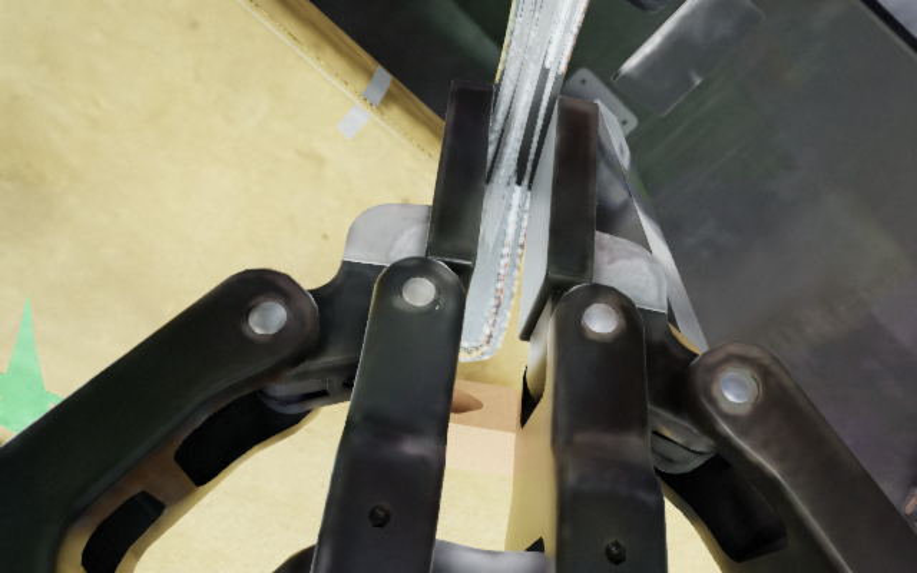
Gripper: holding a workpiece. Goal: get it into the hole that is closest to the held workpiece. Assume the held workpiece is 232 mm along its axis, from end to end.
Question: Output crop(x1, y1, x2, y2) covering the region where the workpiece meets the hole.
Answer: crop(240, 150, 630, 540)
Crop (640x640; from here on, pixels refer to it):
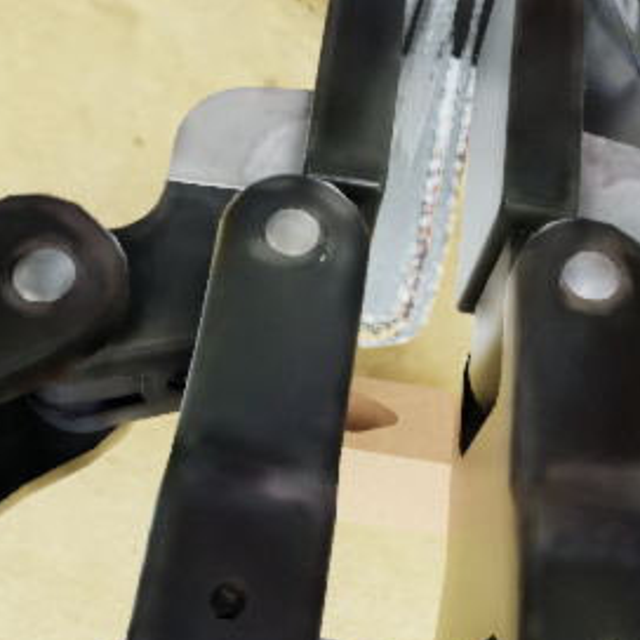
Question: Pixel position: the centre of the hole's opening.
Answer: (339, 409)
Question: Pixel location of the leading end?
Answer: (352, 341)
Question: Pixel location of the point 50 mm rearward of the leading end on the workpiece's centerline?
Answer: (413, 118)
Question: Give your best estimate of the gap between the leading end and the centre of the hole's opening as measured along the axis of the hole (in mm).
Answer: 31.8 mm
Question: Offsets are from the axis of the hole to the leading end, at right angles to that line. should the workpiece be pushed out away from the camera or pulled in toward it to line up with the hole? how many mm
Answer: pushed out away from the camera, 6.8 mm
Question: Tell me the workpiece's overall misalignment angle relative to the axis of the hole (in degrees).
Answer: 0 degrees
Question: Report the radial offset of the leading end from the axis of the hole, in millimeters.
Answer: 6.9 mm
